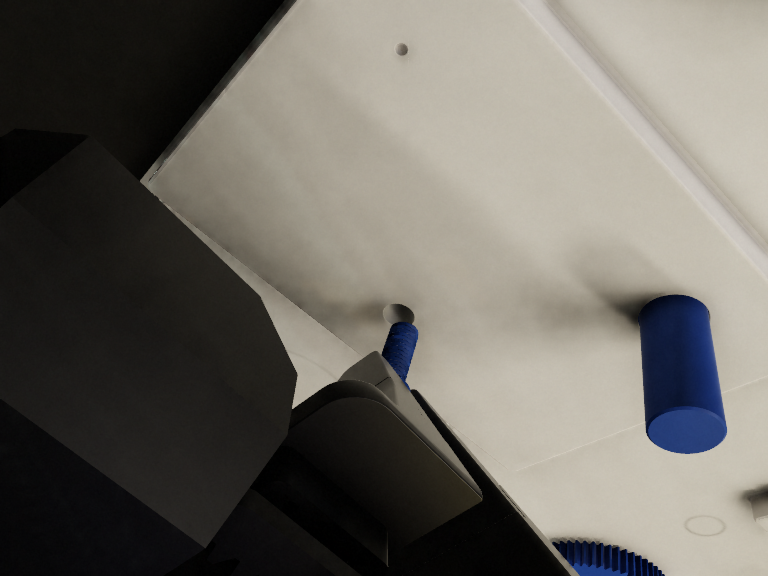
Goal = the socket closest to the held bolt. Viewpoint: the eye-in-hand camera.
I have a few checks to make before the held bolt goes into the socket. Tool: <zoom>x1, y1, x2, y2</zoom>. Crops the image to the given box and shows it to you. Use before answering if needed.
<zoom>350, 280, 450, 380</zoom>
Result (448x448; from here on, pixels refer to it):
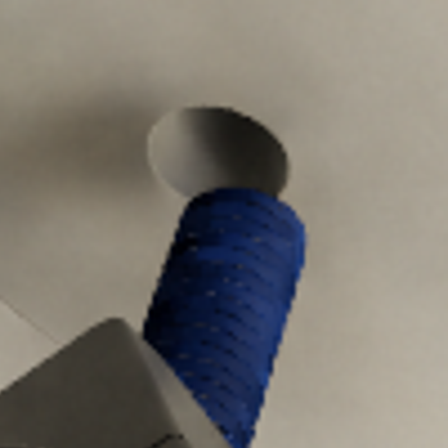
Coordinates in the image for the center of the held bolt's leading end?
(244, 233)
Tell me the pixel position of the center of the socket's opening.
(217, 160)
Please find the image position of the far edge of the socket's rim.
(203, 207)
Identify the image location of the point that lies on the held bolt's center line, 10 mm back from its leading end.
(207, 350)
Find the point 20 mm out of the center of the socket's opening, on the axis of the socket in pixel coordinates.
(146, 391)
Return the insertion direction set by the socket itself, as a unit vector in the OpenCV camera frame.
[0.22, -0.66, 0.72]
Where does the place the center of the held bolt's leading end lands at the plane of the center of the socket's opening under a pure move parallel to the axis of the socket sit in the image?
(269, 146)
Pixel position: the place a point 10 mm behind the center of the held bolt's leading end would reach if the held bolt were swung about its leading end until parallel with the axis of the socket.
(209, 352)
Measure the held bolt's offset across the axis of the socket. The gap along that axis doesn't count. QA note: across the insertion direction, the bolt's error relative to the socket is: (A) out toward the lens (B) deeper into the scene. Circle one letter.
A
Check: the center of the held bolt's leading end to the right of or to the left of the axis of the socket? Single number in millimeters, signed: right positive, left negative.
2.9
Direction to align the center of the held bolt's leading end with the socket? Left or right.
Left
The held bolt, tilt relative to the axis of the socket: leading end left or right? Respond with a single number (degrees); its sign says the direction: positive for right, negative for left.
1.0
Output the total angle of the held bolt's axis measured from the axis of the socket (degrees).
1.2
